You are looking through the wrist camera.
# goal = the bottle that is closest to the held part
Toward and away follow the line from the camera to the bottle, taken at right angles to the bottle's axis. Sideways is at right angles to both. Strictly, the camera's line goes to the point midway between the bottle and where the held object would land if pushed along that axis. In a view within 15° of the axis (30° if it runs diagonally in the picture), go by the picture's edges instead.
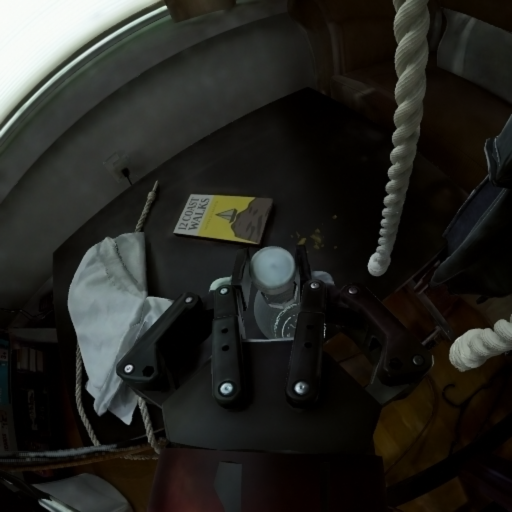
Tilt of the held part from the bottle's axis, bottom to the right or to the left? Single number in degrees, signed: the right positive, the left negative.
-5

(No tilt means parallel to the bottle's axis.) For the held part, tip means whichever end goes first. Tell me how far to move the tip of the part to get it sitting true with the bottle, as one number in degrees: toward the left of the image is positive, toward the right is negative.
-5°

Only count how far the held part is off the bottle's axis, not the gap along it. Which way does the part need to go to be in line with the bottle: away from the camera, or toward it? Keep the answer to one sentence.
It needs to go toward the camera.

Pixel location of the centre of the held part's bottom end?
[273, 273]

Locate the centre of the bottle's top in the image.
[278, 288]

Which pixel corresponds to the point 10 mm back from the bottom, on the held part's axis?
[271, 267]

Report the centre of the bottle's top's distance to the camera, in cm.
16.6 cm

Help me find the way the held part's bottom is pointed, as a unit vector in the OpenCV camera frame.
[0.16, 0.44, 0.89]

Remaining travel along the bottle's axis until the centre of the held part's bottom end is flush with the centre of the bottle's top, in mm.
3.1 mm

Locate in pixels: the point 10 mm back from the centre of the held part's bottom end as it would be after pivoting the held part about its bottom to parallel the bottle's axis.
[270, 267]

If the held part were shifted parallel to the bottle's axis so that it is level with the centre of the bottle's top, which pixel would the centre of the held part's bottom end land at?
[274, 275]
